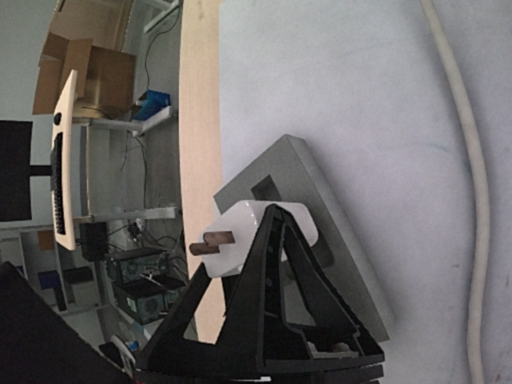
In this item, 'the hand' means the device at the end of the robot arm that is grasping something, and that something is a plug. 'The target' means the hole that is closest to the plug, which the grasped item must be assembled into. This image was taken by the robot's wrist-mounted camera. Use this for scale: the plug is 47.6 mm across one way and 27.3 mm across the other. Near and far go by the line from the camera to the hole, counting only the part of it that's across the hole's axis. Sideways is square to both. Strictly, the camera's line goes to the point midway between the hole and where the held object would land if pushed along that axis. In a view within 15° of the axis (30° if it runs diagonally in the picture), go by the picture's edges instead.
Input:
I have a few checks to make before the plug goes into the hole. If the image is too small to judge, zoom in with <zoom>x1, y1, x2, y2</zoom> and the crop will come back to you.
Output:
<zoom>140, 140, 350, 350</zoom>
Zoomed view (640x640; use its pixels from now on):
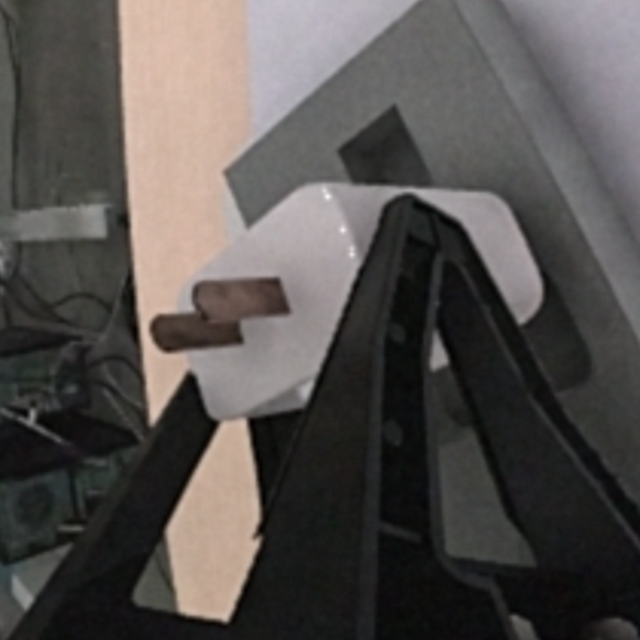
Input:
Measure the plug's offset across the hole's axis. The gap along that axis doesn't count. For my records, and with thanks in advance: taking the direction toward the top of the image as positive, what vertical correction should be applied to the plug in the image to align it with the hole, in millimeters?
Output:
-16.2 mm
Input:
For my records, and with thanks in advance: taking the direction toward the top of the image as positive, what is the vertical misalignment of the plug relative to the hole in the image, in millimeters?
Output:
+16.2 mm
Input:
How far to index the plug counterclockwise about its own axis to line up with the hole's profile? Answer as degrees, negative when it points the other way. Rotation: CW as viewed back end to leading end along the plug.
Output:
-1
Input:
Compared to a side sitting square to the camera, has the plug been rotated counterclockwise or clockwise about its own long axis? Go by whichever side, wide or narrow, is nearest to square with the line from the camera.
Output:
Counterclockwise
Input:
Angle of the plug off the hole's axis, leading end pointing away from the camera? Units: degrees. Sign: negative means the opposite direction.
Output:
-2
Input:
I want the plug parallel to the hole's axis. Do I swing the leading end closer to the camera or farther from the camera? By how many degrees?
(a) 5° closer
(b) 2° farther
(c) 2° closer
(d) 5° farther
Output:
b
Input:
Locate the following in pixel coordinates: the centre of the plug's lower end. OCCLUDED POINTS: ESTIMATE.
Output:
(443, 294)
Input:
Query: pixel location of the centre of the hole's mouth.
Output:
(480, 362)
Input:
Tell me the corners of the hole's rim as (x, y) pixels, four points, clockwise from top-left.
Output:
(374, 345), (540, 253), (603, 379), (426, 454)
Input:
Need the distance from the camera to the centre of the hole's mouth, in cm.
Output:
16.9 cm
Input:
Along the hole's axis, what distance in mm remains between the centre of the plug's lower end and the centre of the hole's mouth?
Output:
5.8 mm
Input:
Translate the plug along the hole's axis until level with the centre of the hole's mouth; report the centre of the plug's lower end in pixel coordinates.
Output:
(457, 289)
